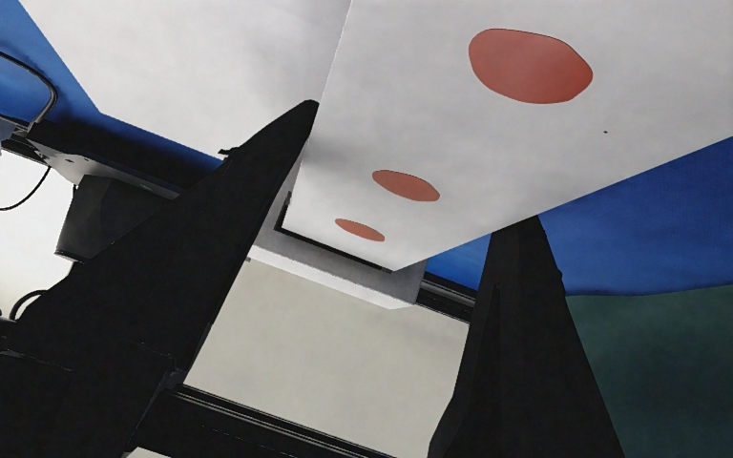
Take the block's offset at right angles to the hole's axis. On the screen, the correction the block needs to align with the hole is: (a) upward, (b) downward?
(a) upward
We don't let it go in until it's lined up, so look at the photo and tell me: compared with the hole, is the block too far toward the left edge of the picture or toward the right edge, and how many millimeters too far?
Toward the right edge, 1 mm
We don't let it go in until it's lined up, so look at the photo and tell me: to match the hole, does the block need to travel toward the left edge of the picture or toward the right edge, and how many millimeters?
Toward the left edge, 1 mm
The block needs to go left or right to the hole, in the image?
Left
